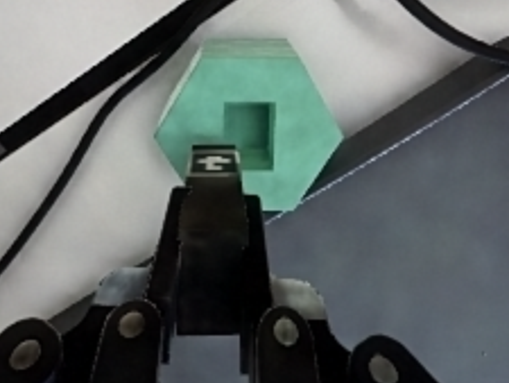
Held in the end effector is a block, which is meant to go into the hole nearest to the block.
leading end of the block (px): (213, 165)
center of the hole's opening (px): (248, 137)
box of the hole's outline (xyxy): [223, 102, 275, 171]
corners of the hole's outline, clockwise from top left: (223, 102), (275, 102), (273, 171), (223, 171)
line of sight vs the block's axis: 25.7°
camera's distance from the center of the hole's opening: 18.6 cm
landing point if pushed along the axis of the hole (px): (214, 151)
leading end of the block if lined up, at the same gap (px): (250, 150)

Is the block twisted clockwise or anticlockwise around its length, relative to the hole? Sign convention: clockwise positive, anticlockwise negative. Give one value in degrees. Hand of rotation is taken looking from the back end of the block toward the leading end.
0.7

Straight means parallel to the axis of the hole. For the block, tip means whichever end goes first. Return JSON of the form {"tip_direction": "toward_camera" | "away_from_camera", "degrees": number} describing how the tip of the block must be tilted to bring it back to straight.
{"tip_direction": "toward_camera", "degrees": 6.3}

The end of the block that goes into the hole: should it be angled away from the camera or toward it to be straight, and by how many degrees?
Toward the camera, 6.3°

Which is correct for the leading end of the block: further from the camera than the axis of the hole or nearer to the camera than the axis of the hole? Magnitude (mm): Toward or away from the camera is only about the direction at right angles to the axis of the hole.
6.6 mm further

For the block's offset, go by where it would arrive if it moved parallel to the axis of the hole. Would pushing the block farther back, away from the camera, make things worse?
Yes
